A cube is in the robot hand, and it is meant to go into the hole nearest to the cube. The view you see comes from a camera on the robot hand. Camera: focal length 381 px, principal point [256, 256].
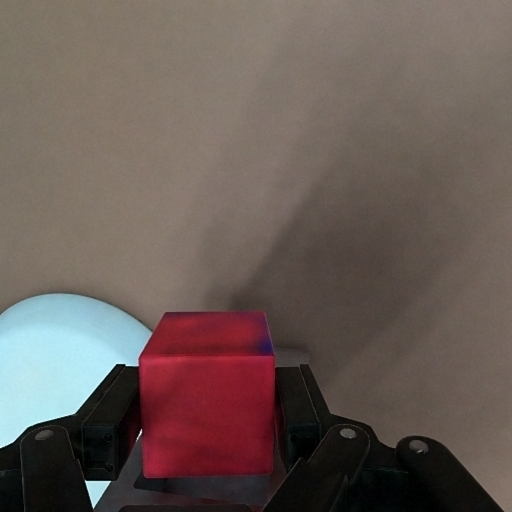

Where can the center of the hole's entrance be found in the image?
[215, 445]

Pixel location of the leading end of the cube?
[212, 435]

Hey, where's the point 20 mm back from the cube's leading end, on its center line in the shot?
[212, 394]

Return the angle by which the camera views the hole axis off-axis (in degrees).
49

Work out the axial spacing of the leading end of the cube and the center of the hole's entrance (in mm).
4.9

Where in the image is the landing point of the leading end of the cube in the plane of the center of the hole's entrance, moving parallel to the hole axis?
[213, 445]

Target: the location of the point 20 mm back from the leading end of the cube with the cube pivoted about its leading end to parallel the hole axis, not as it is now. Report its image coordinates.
[211, 396]

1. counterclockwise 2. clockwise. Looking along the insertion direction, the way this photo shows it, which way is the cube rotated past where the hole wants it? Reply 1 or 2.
1

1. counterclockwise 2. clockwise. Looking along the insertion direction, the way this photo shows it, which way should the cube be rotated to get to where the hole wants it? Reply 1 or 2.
2

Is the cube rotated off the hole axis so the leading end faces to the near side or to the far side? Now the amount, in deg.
5° to the near side

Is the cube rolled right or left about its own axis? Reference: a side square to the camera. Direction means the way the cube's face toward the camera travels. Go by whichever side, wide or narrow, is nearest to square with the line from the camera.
left

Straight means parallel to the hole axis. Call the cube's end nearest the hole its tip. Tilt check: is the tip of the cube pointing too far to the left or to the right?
left

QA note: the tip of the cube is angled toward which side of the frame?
Left

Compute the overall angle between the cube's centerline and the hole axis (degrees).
5

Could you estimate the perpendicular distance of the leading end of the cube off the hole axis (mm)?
1.0
